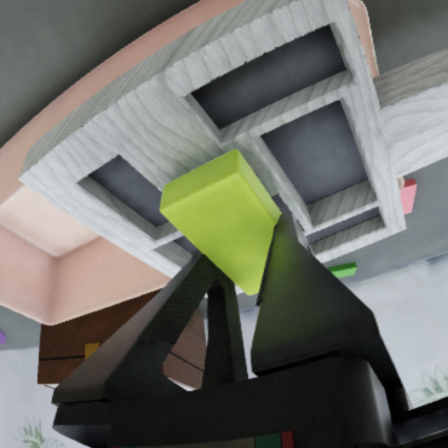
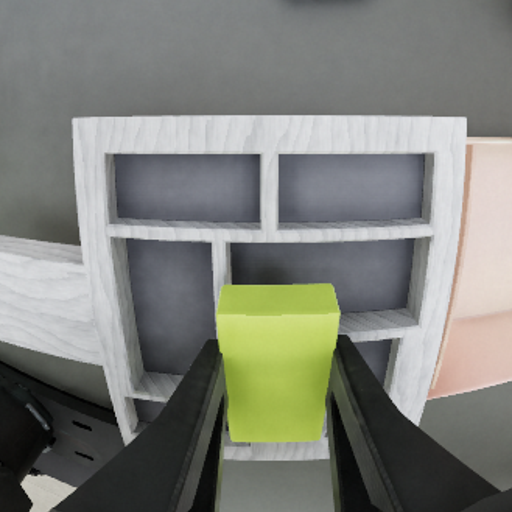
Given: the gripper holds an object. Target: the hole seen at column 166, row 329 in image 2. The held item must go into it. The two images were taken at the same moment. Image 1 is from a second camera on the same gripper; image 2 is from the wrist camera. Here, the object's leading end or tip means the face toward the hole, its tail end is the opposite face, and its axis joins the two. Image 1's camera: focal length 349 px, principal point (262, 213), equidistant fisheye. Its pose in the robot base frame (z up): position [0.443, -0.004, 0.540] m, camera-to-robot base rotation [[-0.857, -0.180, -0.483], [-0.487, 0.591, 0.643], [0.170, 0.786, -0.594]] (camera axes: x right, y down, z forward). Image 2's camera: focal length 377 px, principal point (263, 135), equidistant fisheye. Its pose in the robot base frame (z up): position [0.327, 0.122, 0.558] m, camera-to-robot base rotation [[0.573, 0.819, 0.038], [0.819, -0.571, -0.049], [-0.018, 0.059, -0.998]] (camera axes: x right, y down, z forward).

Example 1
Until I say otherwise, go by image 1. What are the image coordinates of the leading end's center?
(242, 220)
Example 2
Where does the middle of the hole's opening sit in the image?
(327, 175)
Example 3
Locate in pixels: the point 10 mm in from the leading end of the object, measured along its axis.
(243, 240)
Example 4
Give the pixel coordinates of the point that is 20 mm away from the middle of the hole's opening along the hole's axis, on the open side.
(343, 218)
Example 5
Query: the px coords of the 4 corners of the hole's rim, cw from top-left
(251, 140), (346, 97), (379, 201), (312, 229)
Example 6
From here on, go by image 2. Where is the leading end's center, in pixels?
(276, 359)
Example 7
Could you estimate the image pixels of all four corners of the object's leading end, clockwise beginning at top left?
(220, 282), (333, 281), (317, 412), (232, 412)
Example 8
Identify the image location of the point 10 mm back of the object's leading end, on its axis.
(276, 384)
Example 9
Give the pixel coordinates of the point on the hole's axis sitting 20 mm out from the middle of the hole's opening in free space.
(148, 366)
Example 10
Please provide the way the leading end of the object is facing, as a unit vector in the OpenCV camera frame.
[0.01, -0.22, 0.98]
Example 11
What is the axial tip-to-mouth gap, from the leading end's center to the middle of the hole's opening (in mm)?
7
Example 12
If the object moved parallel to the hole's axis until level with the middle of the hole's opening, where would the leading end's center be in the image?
(275, 346)
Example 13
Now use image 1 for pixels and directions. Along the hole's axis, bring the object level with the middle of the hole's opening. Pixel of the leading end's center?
(239, 205)
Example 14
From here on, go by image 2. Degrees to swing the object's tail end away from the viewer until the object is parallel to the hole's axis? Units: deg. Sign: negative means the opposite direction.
-9.1
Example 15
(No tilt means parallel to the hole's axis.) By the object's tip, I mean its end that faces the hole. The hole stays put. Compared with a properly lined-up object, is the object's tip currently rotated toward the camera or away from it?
The tip is rotated 9.1° toward the camera.
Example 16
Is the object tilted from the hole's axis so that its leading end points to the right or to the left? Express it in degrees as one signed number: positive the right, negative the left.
-2.4
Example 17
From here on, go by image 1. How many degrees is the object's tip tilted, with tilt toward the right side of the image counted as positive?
2.5°
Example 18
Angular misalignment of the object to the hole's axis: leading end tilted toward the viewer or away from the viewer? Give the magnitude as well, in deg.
9.1° away
